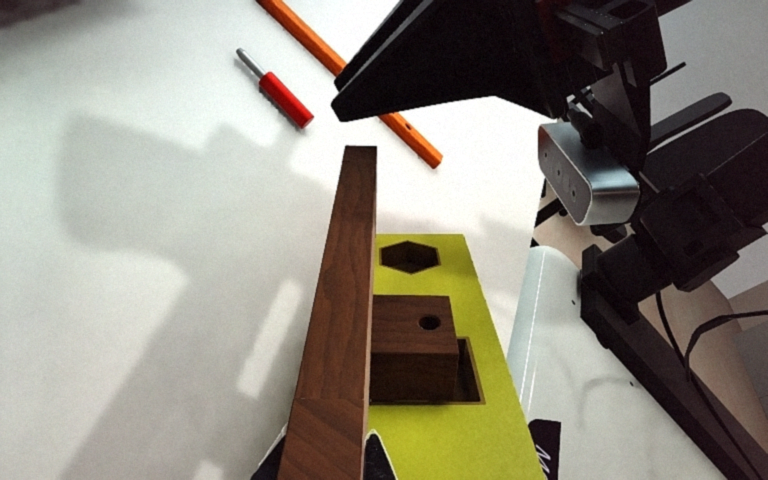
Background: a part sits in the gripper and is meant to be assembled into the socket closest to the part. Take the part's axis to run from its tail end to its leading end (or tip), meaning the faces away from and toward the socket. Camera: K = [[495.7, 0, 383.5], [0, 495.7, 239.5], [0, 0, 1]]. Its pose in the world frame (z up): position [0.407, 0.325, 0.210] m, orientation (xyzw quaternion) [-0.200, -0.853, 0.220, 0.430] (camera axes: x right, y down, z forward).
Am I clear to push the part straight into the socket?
No. Swing the part's tail end 3.3° further from the camera, pivoting on its leading end. Move the part 0.70 cm to the right and 0.37 cm further from the camera. Then guide it straight in.
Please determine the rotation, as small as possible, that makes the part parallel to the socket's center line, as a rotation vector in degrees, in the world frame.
[2, -1, -2]
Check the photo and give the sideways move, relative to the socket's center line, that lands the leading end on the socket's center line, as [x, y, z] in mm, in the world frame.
[-6.5, 2.1, 4.0]
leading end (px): (401, 367)
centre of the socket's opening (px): (421, 367)
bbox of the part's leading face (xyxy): [351, 338, 453, 401]
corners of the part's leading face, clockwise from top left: (355, 338), (444, 339), (453, 401), (351, 399)
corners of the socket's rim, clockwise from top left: (371, 338), (465, 338), (480, 401), (370, 402)
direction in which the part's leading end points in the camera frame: [-0.02, 0.86, 0.52]
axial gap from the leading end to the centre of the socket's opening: 0.30 cm
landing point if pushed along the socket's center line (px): (401, 374)
